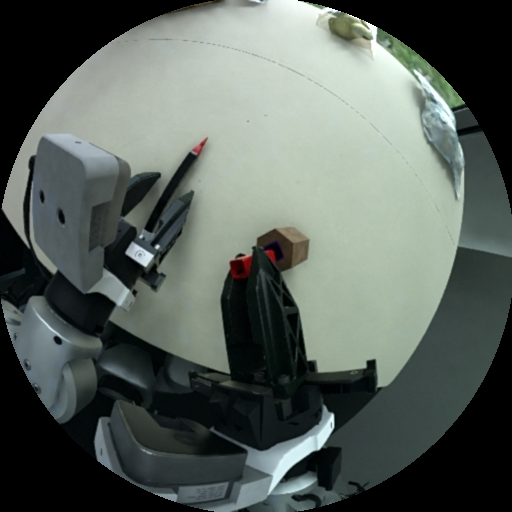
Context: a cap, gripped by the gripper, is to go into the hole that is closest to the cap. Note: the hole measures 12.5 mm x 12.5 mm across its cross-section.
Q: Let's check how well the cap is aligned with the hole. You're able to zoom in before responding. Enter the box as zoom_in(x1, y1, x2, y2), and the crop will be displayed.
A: zoom_in(210, 210, 310, 310)
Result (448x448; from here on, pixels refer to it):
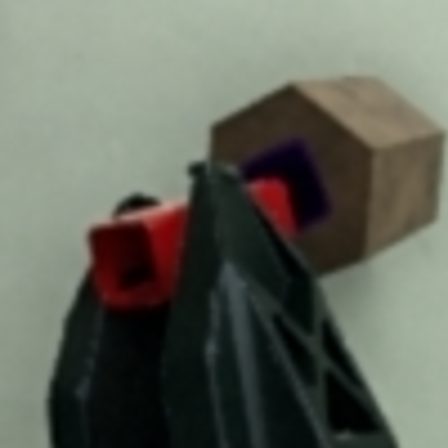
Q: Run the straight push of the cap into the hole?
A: No. Turn the cap 13.5° counterclockwise, as seen from its back end. Move the cap 3 mm toward the top of the picture. Then slide it straight in.
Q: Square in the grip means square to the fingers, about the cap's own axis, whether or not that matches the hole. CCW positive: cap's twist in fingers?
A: -12.6°
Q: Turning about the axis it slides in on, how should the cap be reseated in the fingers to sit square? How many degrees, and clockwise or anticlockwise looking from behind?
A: 12.6 degrees anticlockwise
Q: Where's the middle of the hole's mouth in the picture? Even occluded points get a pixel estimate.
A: (284, 190)
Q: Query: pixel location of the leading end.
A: (265, 213)
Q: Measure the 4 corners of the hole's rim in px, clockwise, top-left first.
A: (241, 169), (299, 141), (329, 212), (268, 237)
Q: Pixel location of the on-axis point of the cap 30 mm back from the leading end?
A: (148, 255)
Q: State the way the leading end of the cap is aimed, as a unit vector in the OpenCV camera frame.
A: [0.55, -0.17, 0.81]
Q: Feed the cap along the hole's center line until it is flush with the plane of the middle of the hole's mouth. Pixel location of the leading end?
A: (287, 205)
